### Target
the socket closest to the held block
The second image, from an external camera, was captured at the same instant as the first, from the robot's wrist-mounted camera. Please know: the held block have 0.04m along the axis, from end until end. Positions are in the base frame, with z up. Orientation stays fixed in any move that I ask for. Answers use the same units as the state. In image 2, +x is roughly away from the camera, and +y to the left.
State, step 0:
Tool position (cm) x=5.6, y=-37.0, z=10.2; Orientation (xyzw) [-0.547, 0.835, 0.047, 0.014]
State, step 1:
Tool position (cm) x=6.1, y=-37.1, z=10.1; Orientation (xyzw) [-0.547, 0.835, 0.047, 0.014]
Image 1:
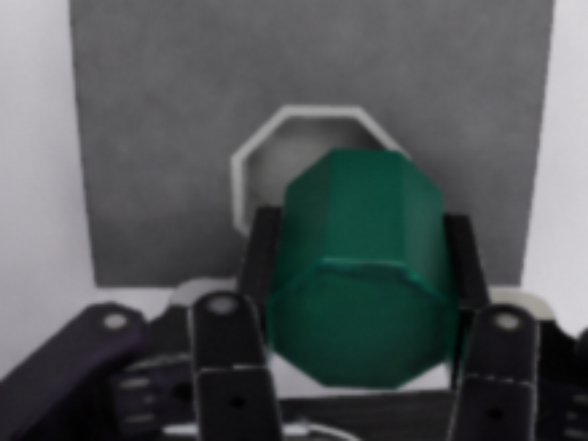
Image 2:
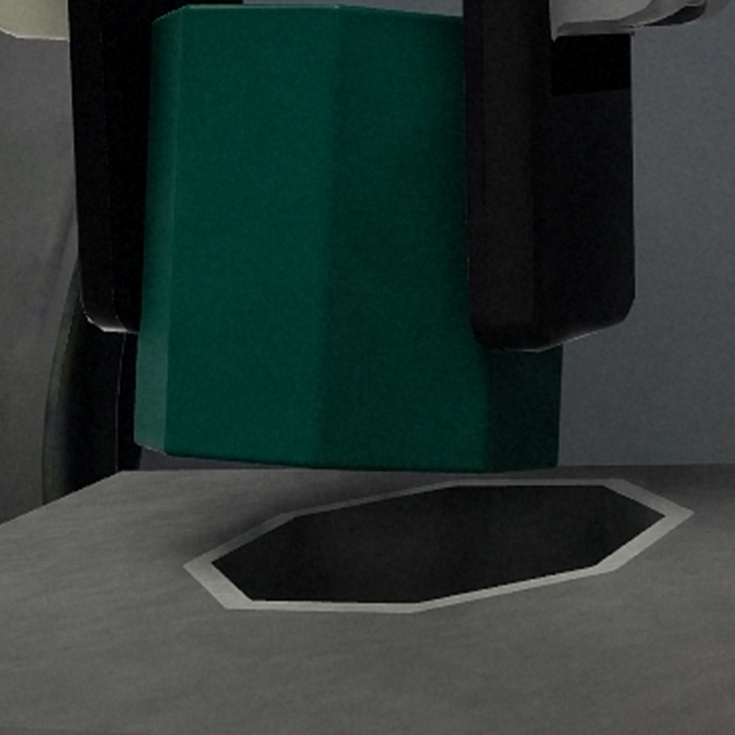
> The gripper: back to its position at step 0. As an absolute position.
x=5.6, y=-37.0, z=10.2
